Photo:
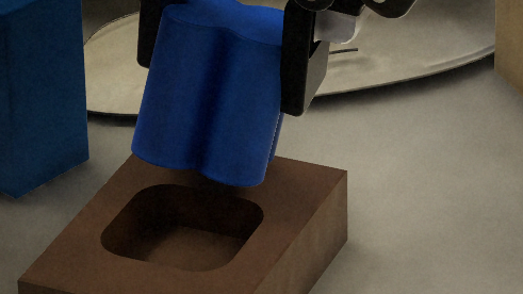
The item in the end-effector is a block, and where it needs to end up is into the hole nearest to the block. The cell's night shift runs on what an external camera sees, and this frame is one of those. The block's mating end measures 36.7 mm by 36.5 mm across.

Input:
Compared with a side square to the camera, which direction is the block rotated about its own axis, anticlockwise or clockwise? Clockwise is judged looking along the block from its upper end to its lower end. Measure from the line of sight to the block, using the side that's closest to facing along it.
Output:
Clockwise
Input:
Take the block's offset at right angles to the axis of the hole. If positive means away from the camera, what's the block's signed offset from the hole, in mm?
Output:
+17.8 mm
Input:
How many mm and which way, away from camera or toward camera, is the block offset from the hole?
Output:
17.8 mm away from the camera.
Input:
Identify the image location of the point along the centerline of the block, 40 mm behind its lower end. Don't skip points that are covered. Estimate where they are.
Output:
[234, 15]
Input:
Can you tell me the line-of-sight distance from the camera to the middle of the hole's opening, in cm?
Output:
72.7 cm
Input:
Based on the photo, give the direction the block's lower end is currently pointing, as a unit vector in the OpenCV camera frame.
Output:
[-0.22, 0.92, 0.31]
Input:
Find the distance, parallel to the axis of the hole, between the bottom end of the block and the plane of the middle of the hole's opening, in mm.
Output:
11.2 mm
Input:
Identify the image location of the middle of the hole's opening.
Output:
[182, 226]
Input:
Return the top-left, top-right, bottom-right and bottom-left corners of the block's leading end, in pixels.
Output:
[150, 117], [278, 151], [257, 193], [123, 158]
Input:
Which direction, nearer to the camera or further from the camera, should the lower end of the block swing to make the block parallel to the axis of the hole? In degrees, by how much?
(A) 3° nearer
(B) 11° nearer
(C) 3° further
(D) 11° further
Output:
D
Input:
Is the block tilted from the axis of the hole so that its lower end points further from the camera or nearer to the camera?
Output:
Nearer
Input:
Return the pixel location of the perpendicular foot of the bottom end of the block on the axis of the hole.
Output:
[181, 190]
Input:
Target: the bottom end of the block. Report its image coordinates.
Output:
[202, 154]
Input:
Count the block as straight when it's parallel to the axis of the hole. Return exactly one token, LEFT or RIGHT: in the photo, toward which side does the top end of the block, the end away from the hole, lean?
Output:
RIGHT
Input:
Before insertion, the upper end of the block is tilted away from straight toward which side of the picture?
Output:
Right
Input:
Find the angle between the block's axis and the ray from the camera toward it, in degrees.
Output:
70°
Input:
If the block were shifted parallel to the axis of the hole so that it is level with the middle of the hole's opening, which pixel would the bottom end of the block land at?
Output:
[204, 190]
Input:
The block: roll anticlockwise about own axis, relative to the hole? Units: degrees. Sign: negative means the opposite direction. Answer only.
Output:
13
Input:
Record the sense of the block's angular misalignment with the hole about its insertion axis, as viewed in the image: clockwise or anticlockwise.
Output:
anticlockwise
